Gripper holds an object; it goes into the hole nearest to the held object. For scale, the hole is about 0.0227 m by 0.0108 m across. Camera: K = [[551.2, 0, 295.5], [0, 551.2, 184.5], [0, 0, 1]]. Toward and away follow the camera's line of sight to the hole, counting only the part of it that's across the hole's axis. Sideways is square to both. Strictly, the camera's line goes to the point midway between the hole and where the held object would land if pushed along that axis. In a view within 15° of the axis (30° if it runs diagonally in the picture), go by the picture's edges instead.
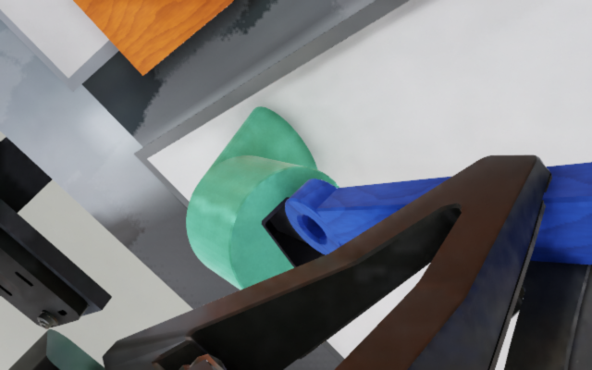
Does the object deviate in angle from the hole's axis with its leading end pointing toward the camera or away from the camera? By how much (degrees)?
7° away
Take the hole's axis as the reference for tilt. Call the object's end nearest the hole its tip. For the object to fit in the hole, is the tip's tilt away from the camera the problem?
Yes
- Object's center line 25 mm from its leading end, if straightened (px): [354, 236]
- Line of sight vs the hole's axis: 34°
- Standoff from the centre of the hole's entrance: 4.0 mm
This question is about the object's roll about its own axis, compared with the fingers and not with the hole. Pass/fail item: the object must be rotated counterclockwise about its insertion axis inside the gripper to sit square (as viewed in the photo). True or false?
True
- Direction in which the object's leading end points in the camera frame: [-0.48, 0.06, 0.87]
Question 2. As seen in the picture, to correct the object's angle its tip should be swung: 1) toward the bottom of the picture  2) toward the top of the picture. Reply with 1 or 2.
2
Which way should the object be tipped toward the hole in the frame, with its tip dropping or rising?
rising
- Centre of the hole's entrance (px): [295, 238]
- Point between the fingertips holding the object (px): [546, 198]
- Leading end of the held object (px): [304, 218]
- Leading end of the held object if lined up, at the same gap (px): [302, 241]
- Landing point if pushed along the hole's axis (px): [297, 215]
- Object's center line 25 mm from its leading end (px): [351, 217]
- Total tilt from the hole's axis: 12°
